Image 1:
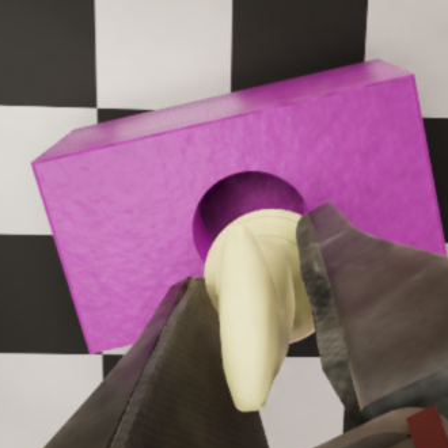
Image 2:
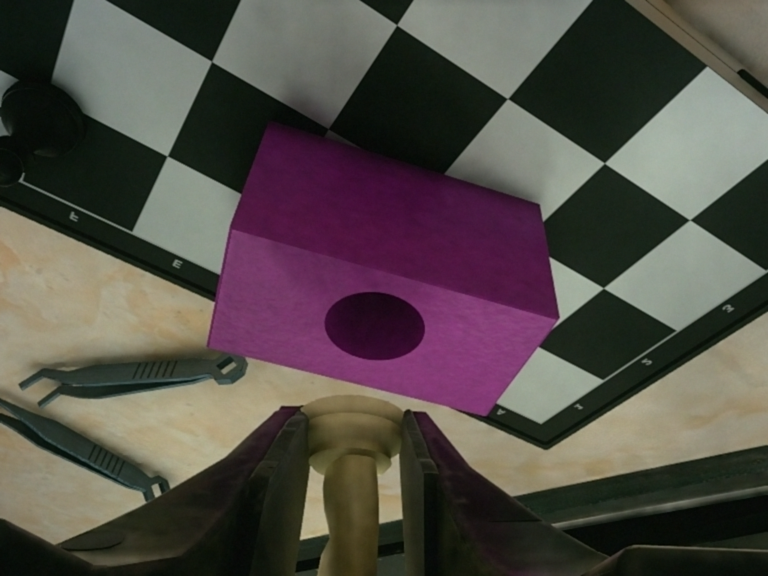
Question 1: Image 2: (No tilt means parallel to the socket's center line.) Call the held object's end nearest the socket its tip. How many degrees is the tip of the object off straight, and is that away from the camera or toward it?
11°, toward the camera

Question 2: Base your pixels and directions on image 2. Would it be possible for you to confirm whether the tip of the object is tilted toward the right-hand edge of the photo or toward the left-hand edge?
It is tilted toward the left-hand edge.

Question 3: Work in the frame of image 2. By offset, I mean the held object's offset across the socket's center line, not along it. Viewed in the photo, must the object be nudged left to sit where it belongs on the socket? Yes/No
No

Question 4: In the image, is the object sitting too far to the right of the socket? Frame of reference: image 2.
No

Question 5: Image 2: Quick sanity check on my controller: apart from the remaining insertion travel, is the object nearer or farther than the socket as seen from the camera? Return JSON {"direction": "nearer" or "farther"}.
{"direction": "nearer"}
